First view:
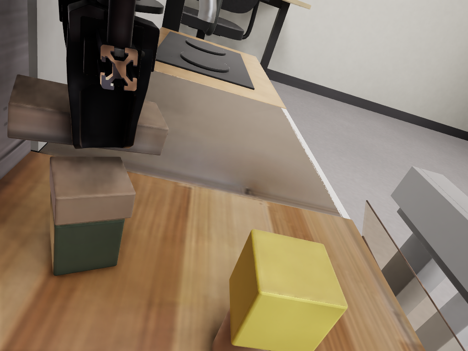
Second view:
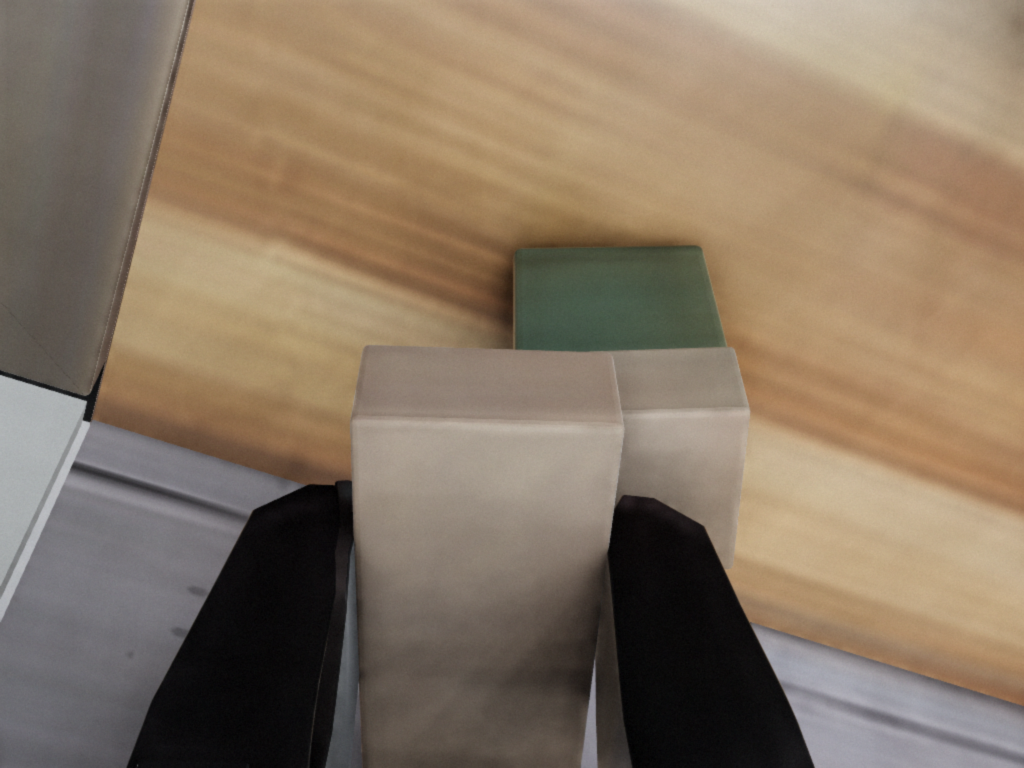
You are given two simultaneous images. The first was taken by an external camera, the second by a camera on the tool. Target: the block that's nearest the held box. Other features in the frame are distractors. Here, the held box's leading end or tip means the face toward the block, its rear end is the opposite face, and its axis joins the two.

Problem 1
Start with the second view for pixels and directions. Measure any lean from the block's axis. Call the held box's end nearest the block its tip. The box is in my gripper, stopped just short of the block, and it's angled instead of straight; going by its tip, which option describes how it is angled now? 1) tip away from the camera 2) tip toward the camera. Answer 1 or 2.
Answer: 1

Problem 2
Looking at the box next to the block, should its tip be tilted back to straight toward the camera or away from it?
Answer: Its tip should be tilted back toward the camera.

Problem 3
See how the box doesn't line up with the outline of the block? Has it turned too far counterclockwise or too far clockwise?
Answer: clockwise

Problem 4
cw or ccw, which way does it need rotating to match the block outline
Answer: ccw

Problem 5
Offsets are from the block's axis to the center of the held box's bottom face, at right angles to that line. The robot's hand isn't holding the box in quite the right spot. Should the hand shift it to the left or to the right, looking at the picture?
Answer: It should shift it to the right.

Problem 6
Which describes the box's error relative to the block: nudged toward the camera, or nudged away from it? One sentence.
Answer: It's nudged toward the camera.

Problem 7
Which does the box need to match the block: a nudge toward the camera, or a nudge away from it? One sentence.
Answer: It needs a nudge away from the camera.

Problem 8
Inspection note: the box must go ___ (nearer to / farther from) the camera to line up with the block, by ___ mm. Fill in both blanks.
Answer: Farther from, 2 mm
